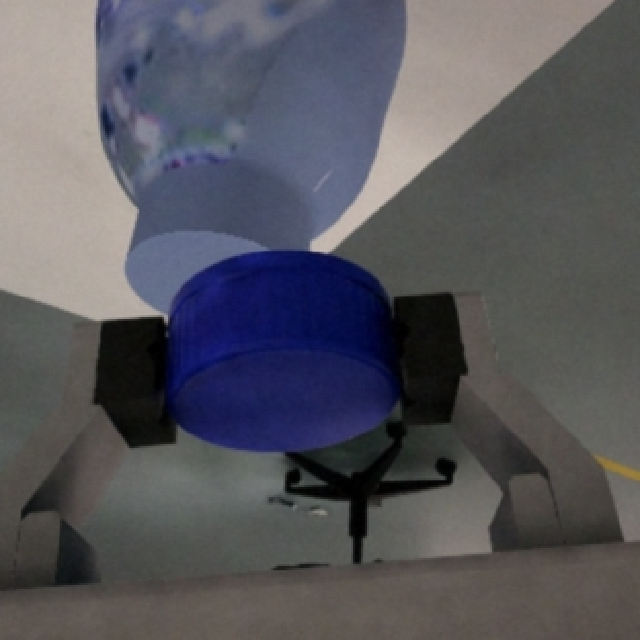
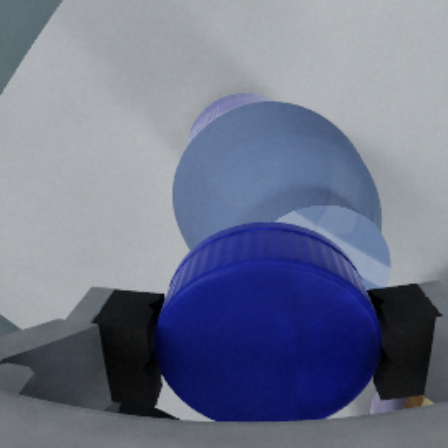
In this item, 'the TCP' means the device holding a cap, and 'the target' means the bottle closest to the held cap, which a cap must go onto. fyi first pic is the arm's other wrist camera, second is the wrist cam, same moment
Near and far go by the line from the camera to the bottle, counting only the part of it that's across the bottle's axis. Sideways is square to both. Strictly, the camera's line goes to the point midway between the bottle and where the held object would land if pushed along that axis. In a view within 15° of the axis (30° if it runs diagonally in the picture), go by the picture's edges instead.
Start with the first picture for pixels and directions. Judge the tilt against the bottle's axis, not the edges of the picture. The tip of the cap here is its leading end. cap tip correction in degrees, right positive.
7

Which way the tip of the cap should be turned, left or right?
It should be turned to the right.

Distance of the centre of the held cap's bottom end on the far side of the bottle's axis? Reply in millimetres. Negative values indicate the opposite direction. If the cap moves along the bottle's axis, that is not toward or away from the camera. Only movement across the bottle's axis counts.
-5.3

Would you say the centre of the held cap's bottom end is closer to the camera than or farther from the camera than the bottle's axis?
Closer

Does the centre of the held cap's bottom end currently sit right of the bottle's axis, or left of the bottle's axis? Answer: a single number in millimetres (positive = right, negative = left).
12.8

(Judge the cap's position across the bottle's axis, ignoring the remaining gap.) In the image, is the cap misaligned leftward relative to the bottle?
No

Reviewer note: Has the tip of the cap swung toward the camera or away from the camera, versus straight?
The tip has swung 3° away from the camera.

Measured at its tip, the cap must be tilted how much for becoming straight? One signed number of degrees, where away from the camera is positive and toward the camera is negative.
-3°
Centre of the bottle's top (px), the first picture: [216, 285]
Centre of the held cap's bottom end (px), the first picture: [281, 318]
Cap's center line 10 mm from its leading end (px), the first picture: [283, 366]
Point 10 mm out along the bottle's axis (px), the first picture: [209, 330]
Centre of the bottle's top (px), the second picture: [320, 276]
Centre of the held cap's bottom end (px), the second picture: [266, 309]
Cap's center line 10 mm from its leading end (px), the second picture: [267, 335]
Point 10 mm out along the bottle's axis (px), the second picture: [332, 294]
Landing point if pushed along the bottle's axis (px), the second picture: [260, 291]
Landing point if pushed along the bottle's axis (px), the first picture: [284, 278]
